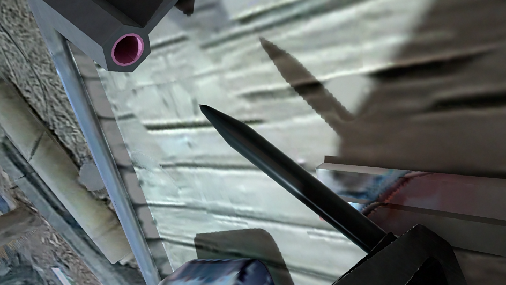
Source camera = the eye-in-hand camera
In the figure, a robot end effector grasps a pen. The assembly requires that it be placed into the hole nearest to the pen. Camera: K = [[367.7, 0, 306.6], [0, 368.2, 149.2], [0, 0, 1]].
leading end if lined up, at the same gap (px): (197, 103)
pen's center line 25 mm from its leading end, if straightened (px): (265, 155)
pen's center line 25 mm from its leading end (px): (268, 158)
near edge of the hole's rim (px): (118, 42)
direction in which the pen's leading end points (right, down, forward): [-0.79, -0.61, 0.08]

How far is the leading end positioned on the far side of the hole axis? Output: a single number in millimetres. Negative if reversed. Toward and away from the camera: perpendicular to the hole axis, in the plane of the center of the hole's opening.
0.4
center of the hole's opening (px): (128, 50)
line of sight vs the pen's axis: 68°

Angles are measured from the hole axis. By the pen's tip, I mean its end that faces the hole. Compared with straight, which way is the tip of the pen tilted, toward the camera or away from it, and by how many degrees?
Toward the camera, 10°

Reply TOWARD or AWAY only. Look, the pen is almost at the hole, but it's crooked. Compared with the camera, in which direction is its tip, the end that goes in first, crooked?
TOWARD
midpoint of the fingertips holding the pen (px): (413, 252)
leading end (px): (198, 104)
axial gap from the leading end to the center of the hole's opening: 29.6 mm
